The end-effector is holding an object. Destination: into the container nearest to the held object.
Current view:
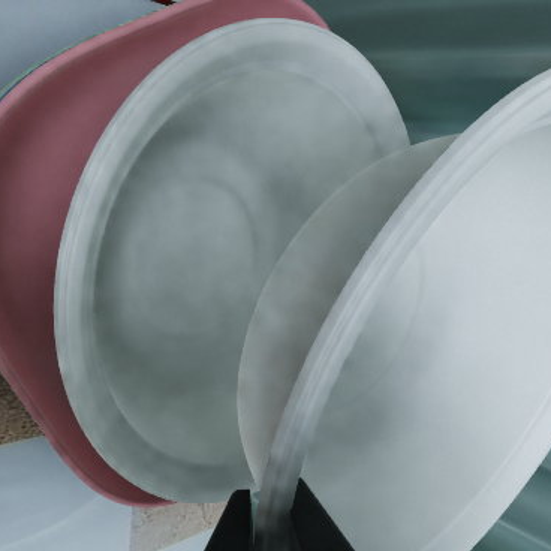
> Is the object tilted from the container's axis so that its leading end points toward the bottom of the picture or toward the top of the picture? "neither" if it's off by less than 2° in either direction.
Up
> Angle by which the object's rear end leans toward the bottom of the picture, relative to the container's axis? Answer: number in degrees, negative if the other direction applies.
8
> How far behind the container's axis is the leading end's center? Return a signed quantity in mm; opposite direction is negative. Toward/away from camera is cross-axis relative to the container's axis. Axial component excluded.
6
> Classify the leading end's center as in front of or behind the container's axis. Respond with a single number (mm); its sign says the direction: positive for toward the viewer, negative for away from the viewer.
-6
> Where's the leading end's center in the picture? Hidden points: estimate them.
x=354, y=320
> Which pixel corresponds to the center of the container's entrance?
x=286, y=291
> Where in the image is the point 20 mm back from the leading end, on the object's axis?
x=413, y=352
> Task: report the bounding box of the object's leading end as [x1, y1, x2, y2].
[242, 175, 444, 442]
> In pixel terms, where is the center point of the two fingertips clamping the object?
x=268, y=508
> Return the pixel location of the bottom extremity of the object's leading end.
x=293, y=442
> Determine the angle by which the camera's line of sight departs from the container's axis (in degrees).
49
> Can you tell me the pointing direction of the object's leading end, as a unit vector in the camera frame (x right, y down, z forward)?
[-0.64, -0.45, 0.63]
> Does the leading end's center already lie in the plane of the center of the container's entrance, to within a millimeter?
No
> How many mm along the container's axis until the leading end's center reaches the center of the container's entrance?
22 mm
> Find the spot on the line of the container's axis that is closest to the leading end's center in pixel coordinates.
x=344, y=311
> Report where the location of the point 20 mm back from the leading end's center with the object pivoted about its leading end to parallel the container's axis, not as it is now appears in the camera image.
x=417, y=341
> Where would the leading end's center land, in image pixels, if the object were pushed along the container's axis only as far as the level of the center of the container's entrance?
x=297, y=300
